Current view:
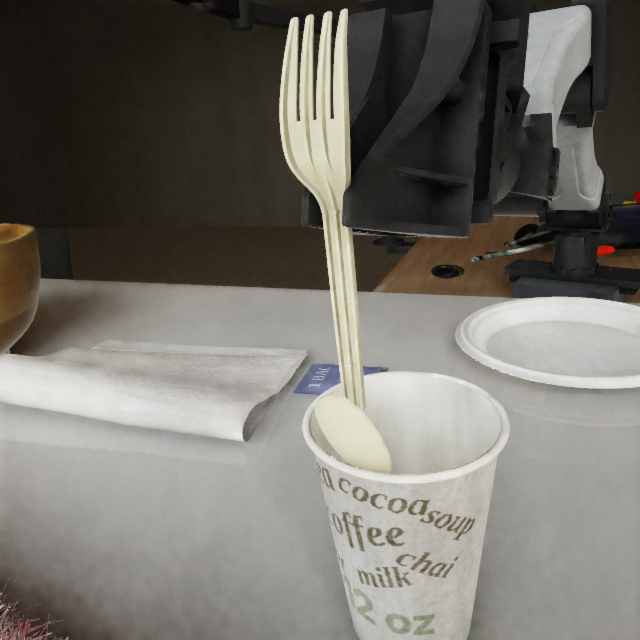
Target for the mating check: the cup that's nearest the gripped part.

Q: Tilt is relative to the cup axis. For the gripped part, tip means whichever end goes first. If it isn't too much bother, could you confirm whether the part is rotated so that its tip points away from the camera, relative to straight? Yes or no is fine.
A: Yes
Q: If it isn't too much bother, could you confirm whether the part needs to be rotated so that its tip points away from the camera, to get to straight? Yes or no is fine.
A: No
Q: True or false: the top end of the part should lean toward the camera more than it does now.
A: False
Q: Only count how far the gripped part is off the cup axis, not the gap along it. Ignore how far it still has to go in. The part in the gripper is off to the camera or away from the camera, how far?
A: To the camera, 2.8 mm.
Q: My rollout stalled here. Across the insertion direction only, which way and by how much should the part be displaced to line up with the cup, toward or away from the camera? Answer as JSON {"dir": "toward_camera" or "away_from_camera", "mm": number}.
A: {"dir": "away_from_camera", "mm": 2.8}
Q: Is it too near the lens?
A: Yes
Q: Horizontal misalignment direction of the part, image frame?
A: left
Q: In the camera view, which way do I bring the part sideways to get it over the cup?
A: To the right
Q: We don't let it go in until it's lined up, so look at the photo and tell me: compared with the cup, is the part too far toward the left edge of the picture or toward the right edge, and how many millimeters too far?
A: Toward the left edge, 21.3 mm
